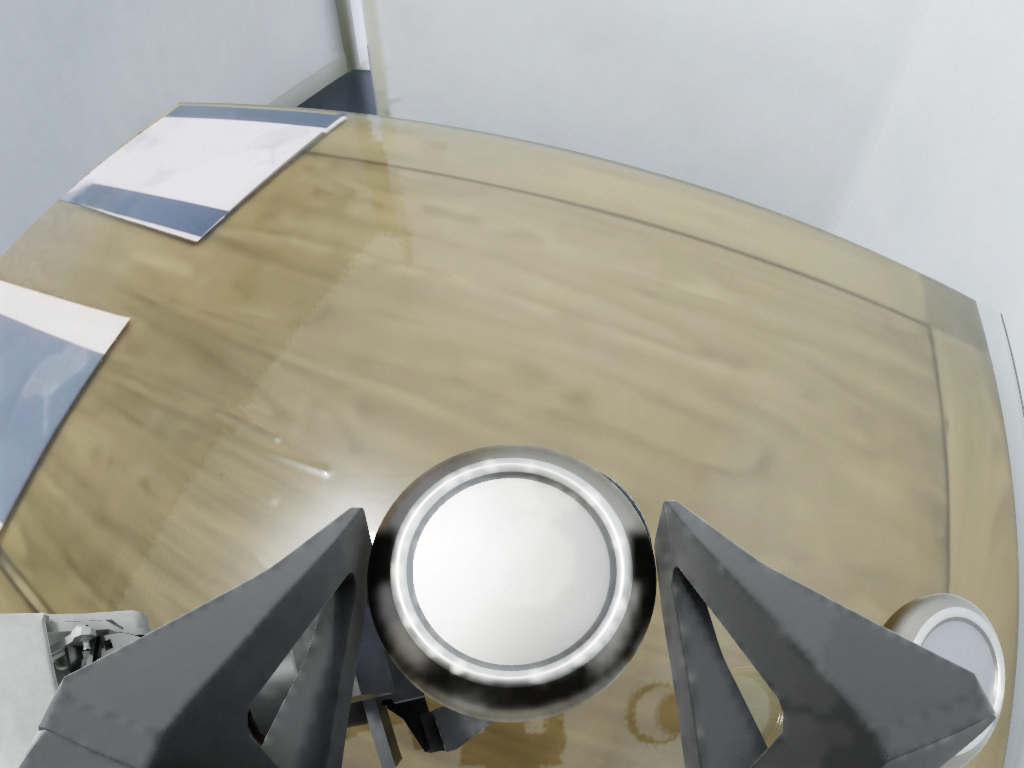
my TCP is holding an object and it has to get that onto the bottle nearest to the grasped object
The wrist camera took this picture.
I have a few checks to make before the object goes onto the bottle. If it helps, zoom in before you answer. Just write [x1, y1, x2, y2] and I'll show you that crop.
[120, 198, 690, 768]
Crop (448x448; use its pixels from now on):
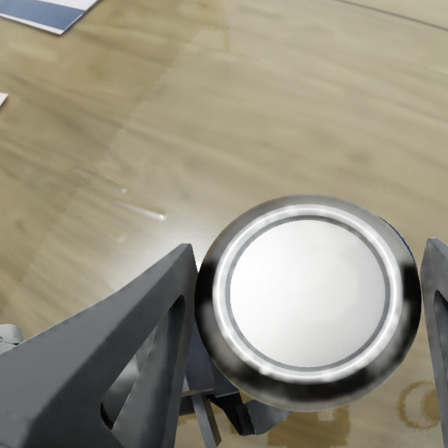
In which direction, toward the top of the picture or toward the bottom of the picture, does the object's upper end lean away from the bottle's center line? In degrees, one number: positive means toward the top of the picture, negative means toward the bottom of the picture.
0
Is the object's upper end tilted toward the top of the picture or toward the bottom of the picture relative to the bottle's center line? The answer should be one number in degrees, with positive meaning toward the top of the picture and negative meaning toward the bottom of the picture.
0
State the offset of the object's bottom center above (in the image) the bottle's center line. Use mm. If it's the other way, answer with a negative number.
-14.9
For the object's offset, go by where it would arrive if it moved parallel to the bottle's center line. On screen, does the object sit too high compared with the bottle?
No
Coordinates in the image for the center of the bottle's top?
(337, 277)
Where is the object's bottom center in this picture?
(307, 300)
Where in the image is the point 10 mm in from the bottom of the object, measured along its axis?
(307, 292)
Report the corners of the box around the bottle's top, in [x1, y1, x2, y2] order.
[255, 204, 418, 359]
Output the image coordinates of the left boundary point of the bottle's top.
(253, 276)
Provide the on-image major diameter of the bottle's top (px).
165
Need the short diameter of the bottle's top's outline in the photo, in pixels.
154
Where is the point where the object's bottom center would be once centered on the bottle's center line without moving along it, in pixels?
(343, 252)
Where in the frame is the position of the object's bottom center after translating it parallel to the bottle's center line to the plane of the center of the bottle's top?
(307, 318)
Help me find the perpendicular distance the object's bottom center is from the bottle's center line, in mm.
18.3
